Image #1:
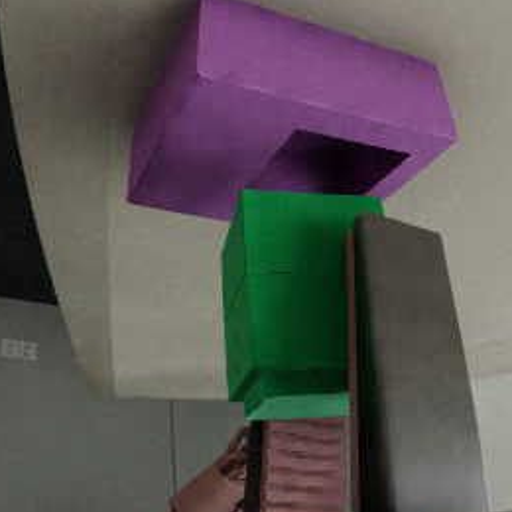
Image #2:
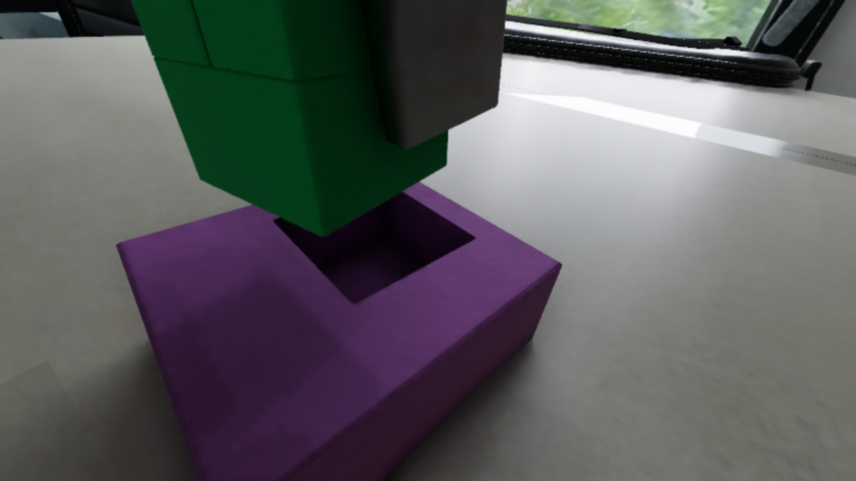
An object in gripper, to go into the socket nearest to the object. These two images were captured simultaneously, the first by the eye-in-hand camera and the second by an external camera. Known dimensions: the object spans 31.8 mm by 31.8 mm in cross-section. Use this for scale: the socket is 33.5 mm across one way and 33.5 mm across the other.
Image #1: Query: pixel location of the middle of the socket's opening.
(323, 175)

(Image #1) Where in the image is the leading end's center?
(296, 228)

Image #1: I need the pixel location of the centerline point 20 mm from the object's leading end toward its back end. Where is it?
(305, 306)

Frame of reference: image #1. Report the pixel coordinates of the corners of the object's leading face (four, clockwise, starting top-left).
(241, 188), (381, 195), (339, 259), (220, 255)

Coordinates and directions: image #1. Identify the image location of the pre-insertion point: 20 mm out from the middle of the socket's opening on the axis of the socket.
(332, 245)

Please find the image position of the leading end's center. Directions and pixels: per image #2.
(330, 172)

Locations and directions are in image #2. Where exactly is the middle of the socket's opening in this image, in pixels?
(375, 229)

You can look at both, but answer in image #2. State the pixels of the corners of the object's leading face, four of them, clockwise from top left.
(198, 179), (334, 135), (448, 165), (323, 238)

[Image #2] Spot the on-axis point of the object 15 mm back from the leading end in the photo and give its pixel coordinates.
(317, 84)

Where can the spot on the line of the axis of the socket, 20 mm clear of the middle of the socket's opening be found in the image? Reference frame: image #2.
(374, 145)

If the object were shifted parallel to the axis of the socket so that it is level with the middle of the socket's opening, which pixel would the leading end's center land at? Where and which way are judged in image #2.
(337, 244)

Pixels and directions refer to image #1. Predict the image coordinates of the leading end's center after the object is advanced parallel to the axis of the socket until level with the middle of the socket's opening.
(290, 169)

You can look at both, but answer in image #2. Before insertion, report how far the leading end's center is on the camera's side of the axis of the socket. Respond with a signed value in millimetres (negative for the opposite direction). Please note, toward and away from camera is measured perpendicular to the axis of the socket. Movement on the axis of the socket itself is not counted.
5.0

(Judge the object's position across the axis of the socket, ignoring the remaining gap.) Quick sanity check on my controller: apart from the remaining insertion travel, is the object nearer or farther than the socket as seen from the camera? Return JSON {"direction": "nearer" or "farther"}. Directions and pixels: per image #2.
{"direction": "nearer"}

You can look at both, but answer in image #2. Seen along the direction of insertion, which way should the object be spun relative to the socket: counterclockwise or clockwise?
It should be spun clockwise.

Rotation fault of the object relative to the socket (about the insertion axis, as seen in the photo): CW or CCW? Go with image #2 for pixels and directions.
CCW

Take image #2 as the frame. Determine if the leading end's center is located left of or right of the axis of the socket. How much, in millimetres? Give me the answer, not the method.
8.4 mm left

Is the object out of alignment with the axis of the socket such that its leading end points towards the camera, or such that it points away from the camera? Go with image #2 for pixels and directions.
Towards

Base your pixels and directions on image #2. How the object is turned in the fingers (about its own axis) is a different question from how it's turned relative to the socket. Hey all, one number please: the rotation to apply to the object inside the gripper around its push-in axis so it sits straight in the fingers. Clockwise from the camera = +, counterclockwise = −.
14°

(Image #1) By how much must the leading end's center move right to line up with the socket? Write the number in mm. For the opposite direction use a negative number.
8.3

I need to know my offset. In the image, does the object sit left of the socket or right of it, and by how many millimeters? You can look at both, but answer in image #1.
Left of it, 8.3 mm
